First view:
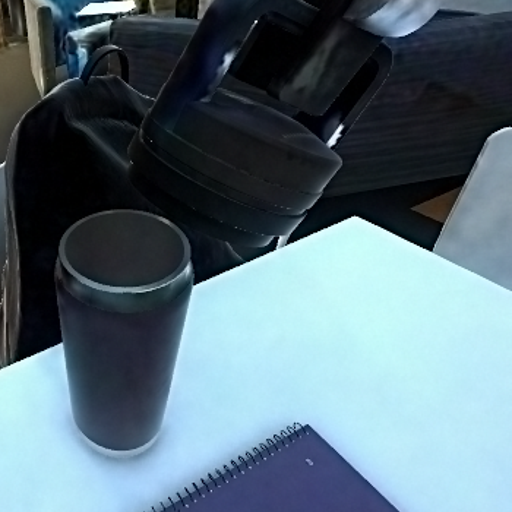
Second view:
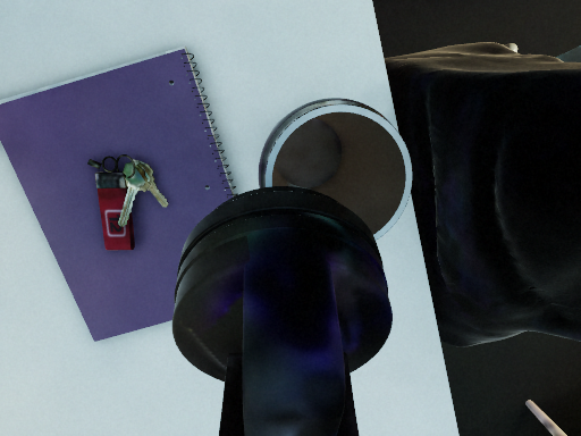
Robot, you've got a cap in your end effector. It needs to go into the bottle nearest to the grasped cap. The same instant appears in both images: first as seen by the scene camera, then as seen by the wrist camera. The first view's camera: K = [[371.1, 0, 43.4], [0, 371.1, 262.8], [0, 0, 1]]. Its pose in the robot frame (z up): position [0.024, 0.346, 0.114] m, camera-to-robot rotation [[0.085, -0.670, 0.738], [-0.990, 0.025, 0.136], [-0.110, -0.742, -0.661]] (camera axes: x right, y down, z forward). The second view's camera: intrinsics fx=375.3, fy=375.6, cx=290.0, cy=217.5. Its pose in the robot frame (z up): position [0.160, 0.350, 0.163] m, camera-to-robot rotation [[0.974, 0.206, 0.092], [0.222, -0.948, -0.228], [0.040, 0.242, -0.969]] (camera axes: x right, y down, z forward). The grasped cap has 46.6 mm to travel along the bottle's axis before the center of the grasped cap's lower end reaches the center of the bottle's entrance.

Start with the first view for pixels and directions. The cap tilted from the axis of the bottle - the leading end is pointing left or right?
left
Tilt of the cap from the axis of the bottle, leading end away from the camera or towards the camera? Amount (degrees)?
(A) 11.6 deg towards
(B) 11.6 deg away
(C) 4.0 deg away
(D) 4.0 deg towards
A
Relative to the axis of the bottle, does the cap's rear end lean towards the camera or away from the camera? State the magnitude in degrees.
11.6 deg away
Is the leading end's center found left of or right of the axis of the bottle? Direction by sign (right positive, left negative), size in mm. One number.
34.4
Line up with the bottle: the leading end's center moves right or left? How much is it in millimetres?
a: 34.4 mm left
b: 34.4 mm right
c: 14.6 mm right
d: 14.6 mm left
a
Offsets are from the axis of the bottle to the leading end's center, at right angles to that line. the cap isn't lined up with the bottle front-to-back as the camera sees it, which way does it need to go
back, away from the camera
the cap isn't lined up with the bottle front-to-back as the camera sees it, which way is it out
forward, toward the camera
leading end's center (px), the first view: (197, 199)
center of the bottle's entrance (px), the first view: (122, 245)
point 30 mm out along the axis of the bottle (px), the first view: (124, 203)
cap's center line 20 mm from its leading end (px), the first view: (223, 159)
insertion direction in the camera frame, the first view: [0.11, 0.74, 0.66]
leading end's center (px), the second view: (280, 256)
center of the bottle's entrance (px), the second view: (339, 181)
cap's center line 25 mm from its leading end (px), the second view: (282, 305)
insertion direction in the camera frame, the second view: [-0.04, -0.24, 0.97]
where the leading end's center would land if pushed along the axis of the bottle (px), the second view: (279, 226)
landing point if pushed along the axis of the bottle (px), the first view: (183, 273)
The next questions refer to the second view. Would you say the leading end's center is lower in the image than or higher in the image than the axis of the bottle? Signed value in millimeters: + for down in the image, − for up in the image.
23.6
